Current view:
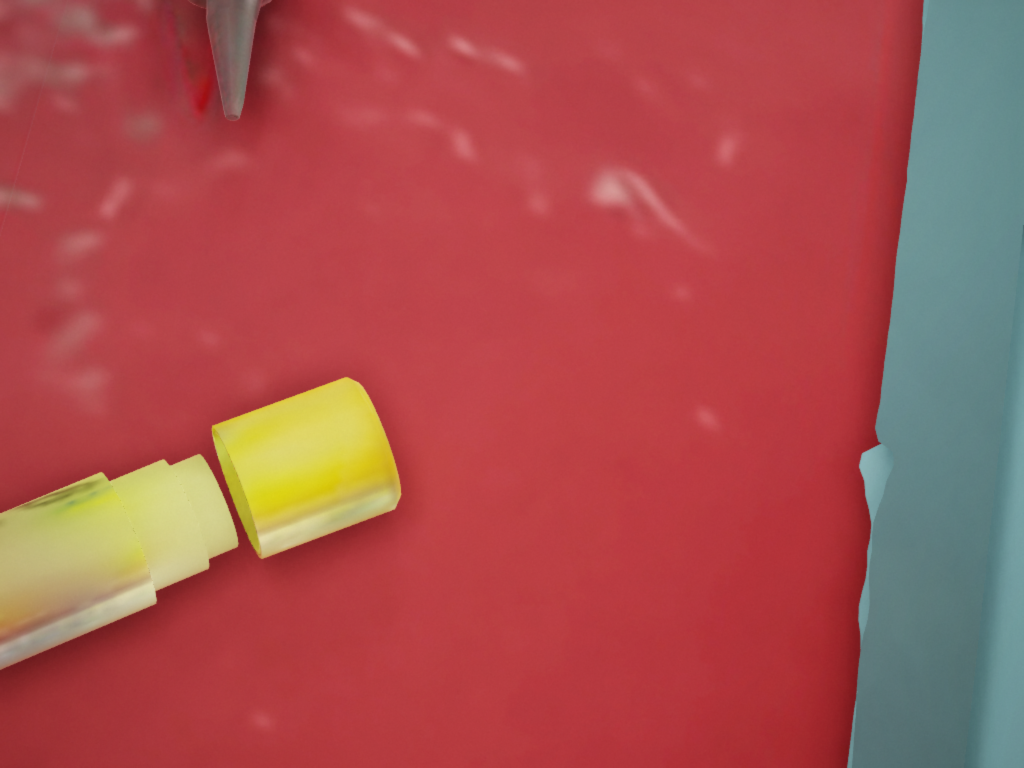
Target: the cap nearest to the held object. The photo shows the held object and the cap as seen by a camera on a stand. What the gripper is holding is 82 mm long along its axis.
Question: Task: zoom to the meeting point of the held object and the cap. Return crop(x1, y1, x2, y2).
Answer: crop(0, 320, 360, 680)
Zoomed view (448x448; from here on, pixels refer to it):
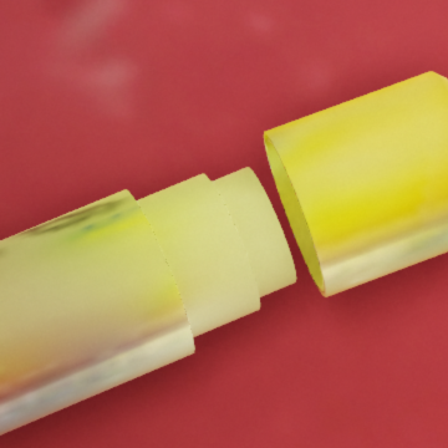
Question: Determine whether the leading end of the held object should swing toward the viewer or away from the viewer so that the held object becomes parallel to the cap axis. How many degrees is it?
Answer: Toward, 2°
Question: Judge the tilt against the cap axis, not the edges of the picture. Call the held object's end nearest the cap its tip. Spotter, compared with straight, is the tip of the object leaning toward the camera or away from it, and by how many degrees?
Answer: Away from the camera, 2°
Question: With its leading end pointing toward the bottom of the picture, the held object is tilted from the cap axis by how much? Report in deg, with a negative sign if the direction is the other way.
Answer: -2
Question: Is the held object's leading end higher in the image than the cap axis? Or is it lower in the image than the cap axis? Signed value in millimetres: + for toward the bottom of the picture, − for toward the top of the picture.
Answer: 0.2
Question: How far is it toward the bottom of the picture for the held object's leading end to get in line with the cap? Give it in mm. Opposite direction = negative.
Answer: -0.2
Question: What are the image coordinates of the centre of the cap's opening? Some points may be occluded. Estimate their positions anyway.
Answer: (295, 214)
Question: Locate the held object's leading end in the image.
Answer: (271, 224)
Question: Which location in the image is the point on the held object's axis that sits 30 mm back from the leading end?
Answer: (66, 309)
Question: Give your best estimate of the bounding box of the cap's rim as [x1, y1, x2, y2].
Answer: [267, 141, 322, 286]
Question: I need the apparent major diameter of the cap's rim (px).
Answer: 155 px
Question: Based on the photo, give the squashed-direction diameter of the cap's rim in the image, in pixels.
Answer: 15 px
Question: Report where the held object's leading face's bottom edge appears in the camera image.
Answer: (295, 282)
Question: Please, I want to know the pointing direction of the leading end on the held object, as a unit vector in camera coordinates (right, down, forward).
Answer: [0.90, -0.37, 0.23]
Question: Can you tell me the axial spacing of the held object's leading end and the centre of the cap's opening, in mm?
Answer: 3.3 mm
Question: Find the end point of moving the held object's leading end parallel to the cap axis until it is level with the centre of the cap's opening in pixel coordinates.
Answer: (293, 216)
